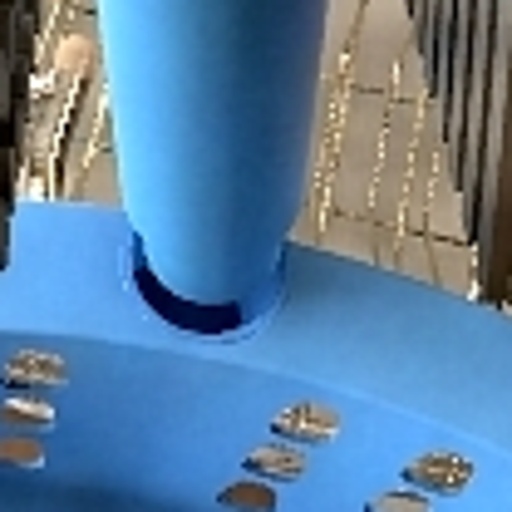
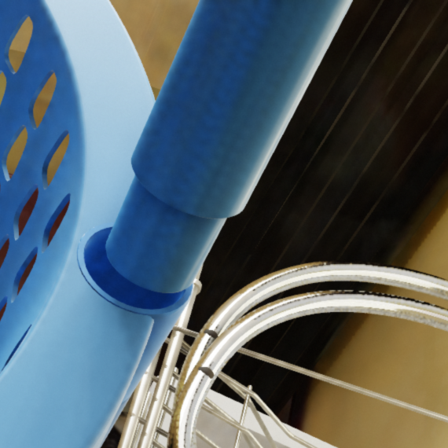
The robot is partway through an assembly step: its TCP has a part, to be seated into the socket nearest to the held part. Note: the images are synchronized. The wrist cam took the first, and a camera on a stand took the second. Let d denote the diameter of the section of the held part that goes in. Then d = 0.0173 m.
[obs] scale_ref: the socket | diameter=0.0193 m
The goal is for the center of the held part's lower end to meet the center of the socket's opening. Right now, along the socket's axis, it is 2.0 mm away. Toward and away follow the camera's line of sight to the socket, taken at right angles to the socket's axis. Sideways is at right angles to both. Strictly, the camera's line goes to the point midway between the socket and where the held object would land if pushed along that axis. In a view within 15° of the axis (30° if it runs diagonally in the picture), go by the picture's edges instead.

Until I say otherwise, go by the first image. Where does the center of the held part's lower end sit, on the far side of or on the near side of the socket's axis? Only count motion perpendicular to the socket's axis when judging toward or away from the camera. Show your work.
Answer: The first image: bottom at (213,243), socket at (207,261)
The second image: bottom at (148,263), socket at (135,266)
Let g be the gap along the axis, d the offset away from the first image's camera, and s the offset to the right in the first image
s ≈ -0.5 mm
In the first image it looks 2.4 mm out along the axis: 0.38 g + 0.93 d = 2.4
In the second image it looks 1.6 mm out along the axis: 0.74 g - 0.08 d - 0.67 s = 1.6
Solving: g = 1.9 mm, d = 1.8 mm
Final answer: Far side
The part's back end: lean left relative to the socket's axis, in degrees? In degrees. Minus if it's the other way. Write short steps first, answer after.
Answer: Bottom at (213,243)
50 mm back along its center line: (213,54)
If it were straight, that would be at (303,68)
The difference has a component of 86.0 px left
At about 10.09 px/mm, that's 86.0 / 10.09 = 8.5 mm
Its back end leans asin(8.5 / 50) = 10° that way, so its bottom points right
Final answer: 10
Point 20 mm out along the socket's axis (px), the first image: (238,204)
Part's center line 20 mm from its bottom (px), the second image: (192,173)
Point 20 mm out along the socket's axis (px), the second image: (176,189)
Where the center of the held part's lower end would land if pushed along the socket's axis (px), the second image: (145,270)
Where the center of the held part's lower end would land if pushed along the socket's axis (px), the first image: (210,248)
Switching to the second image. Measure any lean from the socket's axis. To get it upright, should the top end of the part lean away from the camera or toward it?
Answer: toward
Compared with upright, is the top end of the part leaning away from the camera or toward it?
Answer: away
